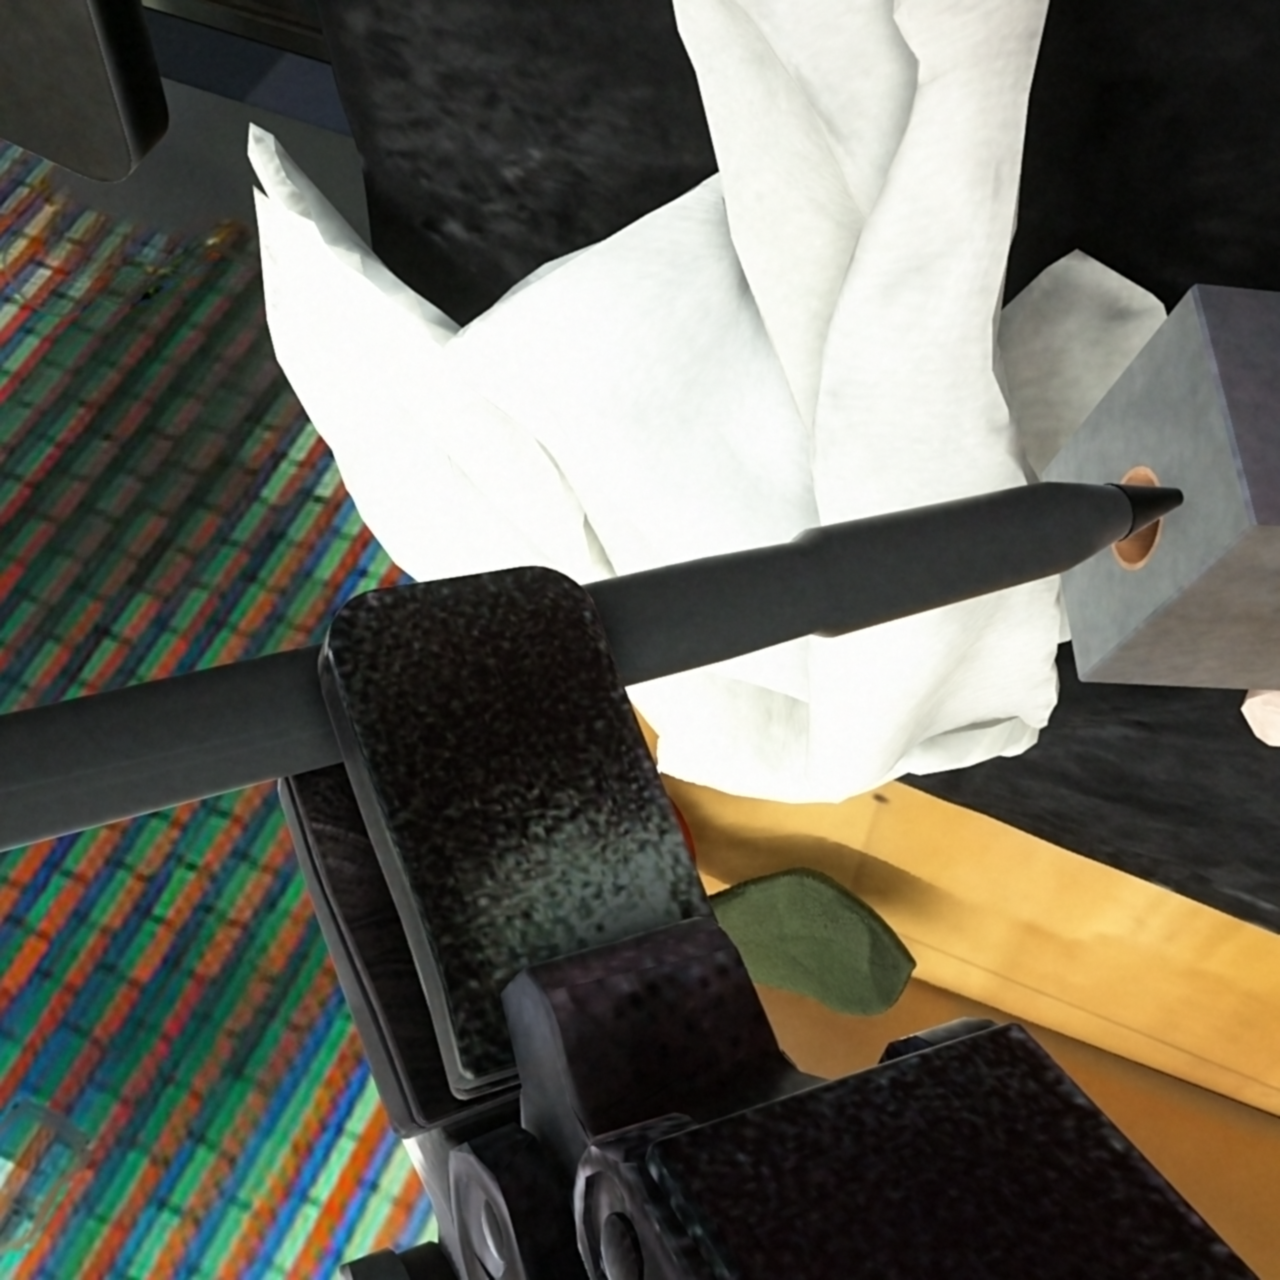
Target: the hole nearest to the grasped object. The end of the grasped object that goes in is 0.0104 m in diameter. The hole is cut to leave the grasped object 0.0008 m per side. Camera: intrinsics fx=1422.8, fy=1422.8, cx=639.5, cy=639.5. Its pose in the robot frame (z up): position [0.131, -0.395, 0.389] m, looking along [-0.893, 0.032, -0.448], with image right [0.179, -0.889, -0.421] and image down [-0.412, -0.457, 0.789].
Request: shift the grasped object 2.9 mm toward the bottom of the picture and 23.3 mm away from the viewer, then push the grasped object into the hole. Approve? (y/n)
No. Swing the grasped object's back end 13° toward the top of the picture and 18° away from the viewer, pivoting on its leading end. Then make that move, and guide it straight in.
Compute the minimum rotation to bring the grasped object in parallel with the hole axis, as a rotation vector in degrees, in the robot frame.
[-21, -4, 7]
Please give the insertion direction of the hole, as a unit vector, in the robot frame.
[0.00, -0.89, -0.45]
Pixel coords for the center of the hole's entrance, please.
[1135, 518]
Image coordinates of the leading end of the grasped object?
[1176, 497]
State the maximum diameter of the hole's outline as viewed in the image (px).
93 px
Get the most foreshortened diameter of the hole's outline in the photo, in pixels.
47 px
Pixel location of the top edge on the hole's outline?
[1140, 472]
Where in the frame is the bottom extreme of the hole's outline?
[1130, 564]
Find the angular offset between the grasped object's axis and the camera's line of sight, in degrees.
43°
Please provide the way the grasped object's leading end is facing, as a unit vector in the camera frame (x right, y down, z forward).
[0.87, -0.22, 0.43]
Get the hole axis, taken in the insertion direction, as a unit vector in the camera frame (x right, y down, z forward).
[0.98, 0.05, 0.17]
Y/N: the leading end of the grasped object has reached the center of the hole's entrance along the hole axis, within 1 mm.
No
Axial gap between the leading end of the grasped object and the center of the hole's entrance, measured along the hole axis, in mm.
8.2 mm
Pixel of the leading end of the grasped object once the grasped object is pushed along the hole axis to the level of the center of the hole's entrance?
[1242, 502]
